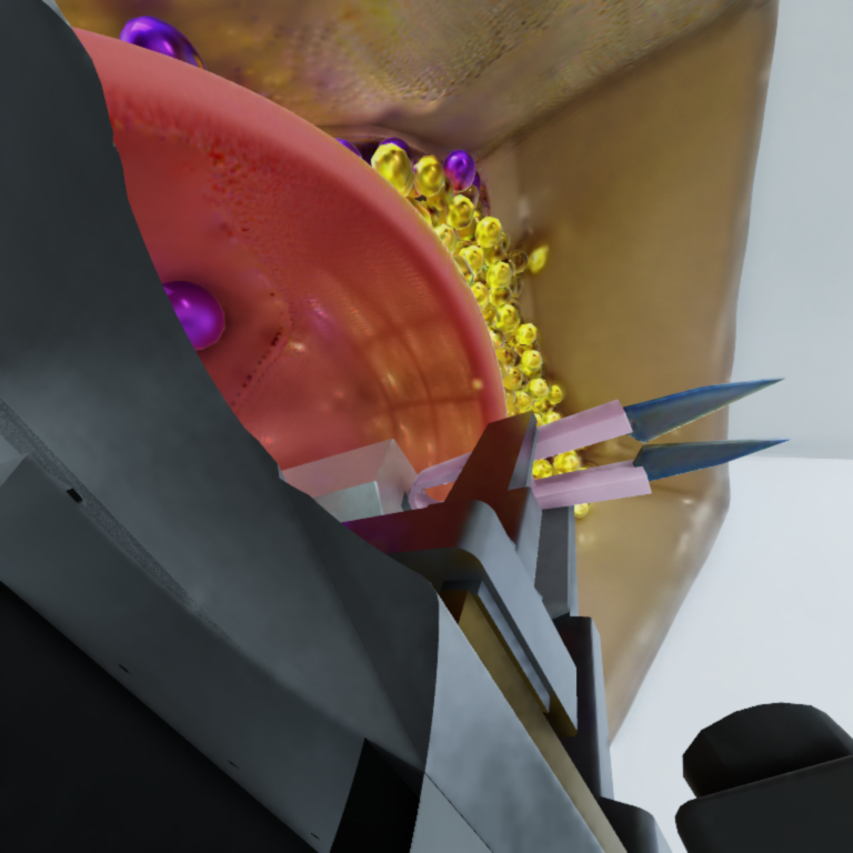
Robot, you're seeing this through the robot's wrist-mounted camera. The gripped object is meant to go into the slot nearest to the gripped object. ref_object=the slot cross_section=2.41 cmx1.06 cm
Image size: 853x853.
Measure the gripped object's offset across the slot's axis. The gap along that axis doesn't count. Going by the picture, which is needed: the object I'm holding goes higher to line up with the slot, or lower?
lower

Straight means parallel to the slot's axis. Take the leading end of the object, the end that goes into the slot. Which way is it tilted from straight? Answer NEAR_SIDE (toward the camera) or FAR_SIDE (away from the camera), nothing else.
FAR_SIDE
